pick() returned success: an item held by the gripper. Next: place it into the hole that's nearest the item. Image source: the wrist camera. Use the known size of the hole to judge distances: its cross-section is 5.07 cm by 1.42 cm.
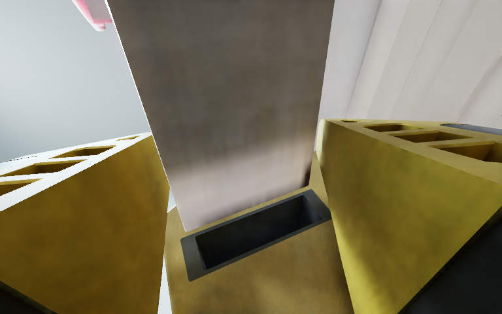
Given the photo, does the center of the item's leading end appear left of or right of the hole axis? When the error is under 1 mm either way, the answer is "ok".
left
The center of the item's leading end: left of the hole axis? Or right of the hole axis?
left
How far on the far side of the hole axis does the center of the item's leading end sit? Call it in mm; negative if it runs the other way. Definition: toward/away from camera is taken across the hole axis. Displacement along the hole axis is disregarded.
+6.3
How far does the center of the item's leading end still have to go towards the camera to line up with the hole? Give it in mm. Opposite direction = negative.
+6.3
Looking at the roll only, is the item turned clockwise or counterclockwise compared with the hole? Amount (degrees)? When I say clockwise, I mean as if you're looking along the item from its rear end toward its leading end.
counterclockwise, 1°
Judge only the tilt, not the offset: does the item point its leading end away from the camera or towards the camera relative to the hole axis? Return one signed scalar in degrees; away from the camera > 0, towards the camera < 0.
-6
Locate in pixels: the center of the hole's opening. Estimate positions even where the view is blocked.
(260, 227)
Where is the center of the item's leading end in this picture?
(246, 196)
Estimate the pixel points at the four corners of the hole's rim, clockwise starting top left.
(194, 236), (303, 194), (322, 219), (203, 271)
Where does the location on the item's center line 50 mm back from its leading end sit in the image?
(235, 57)
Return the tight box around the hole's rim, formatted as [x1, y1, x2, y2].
[194, 194, 322, 271]
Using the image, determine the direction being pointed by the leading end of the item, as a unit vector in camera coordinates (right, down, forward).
[0.04, 0.82, 0.57]
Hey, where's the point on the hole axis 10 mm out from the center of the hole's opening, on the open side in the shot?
(260, 213)
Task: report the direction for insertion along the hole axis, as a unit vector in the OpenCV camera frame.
[0.02, 0.75, 0.66]
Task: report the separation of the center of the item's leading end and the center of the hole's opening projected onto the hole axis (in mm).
12.5 mm
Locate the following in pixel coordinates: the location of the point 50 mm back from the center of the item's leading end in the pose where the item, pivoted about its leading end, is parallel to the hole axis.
(239, 63)
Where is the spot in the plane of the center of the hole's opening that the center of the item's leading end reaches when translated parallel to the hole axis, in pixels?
(247, 214)
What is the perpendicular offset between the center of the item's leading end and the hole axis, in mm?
8.3 mm
